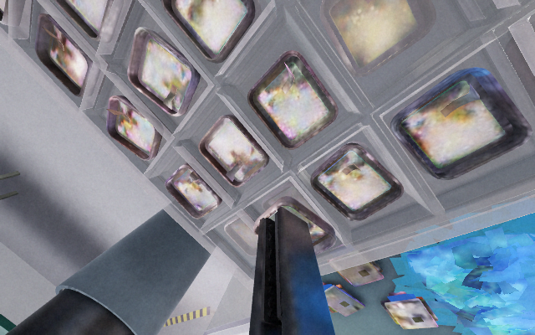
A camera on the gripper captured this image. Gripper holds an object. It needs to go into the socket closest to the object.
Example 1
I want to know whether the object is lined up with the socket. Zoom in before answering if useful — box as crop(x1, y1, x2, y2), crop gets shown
crop(180, 100, 370, 290)
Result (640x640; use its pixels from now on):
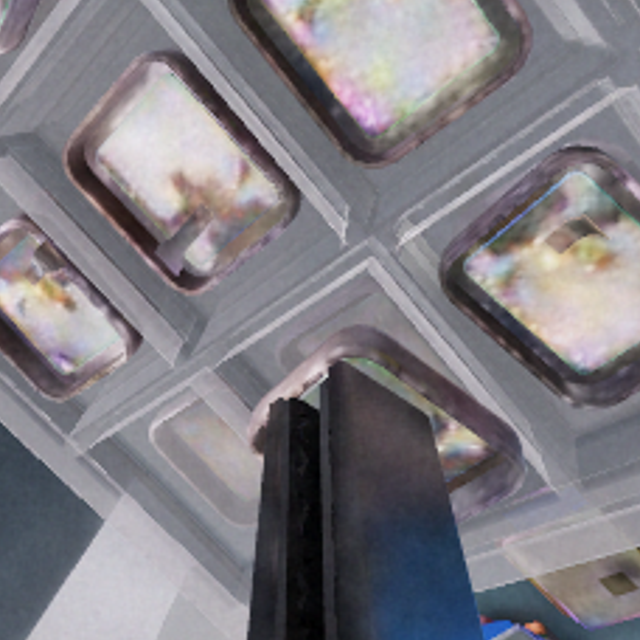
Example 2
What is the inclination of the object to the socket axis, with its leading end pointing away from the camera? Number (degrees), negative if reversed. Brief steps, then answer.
Leading end at (382, 424)
10 mm back along its center line: (379, 464)
If it were straight, that would be at (376, 459)
The difference has a component of 3.3 px away from the camera
At about 3.87 px/mm, that's 3.3 / 3.87 = 0.9 mm
Its rear end leans asin(0.9 / 10) = 5° that way, so its leading end points towards the camera
Final answer: -5
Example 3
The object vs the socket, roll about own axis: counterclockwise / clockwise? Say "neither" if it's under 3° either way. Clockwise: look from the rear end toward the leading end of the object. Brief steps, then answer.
Across its leading end, its midline runs from (297, 363) to (463, 481)
Matched to the socket, that would run from (310, 353) to (448, 489)
So it's rolled about 11° counterclockwise
Final answer: counterclockwise
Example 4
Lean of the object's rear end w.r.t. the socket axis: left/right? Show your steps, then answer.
Leading end at (382, 424)
10 mm back along its center line: (379, 464)
If it were straight, that would be at (376, 459)
The difference has a component of 4.2 px right
At about 5.3 px/mm, that's 4.2 / 5.3 = 0.8 mm
Its rear end leans asin(0.8 / 10) = 5° that way, so its leading end points left
Final answer: right
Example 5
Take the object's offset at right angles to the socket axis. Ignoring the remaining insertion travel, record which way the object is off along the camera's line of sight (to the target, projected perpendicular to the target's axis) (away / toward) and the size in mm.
Toward, 7.9 mm
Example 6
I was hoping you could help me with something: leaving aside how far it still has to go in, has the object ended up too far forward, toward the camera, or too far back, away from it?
forward
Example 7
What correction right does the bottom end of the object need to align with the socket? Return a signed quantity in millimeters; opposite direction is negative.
-1.9
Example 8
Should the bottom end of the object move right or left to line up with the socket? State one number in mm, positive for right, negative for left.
-1.9
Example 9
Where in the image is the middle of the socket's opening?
(371, 432)
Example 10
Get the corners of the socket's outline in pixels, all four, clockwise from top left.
(203, 373), (367, 267), (559, 497), (375, 561)
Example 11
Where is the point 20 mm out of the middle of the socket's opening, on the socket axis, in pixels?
(356, 505)
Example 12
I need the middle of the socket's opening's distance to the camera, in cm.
13.6 cm
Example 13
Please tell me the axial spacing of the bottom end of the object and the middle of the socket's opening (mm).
5.4
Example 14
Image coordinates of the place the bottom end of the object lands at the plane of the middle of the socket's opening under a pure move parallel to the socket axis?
(385, 407)
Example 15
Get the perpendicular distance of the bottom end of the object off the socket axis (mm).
8.1
